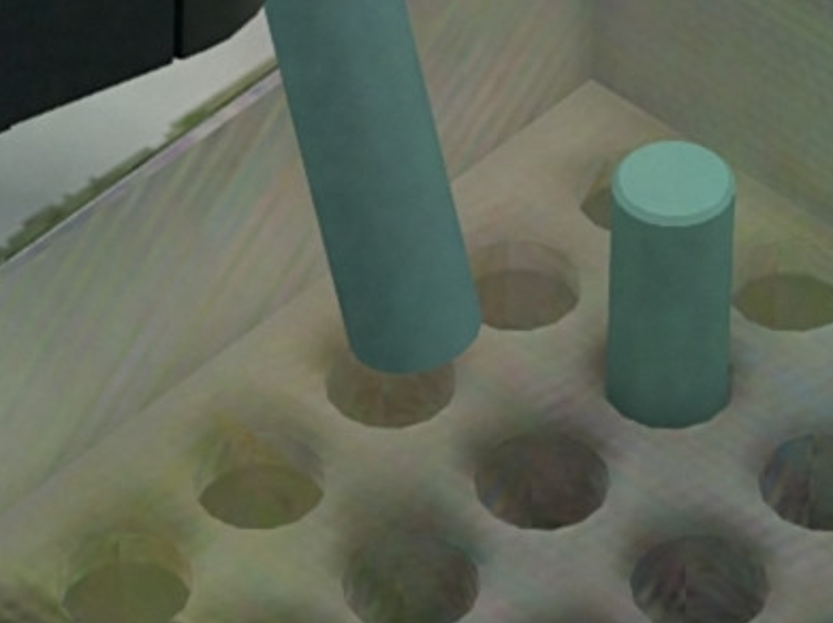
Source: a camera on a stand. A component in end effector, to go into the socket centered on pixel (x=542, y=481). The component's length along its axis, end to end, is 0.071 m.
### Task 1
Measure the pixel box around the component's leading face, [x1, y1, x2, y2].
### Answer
[349, 285, 481, 373]
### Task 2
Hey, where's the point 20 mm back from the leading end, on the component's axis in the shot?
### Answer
(353, 80)
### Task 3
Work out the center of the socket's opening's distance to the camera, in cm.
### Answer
33.8 cm
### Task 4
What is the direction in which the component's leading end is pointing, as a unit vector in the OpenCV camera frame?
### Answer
[0.23, 0.75, 0.62]
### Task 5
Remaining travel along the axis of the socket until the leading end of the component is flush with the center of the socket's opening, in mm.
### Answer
15.2 mm
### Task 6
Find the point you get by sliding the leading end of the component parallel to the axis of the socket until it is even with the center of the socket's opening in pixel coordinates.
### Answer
(418, 493)
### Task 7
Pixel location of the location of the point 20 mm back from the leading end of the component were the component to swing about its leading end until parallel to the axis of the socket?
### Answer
(411, 95)
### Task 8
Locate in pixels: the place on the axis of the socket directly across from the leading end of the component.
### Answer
(543, 316)
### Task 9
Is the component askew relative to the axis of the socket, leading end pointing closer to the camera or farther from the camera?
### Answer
closer
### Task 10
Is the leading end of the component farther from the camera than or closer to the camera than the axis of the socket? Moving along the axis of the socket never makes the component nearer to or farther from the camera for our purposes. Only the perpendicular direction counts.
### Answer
closer
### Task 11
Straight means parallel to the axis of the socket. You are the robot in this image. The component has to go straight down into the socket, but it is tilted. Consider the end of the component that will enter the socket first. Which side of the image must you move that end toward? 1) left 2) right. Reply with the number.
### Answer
1
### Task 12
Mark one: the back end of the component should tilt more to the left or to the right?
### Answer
right
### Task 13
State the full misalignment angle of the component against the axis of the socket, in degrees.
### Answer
11°
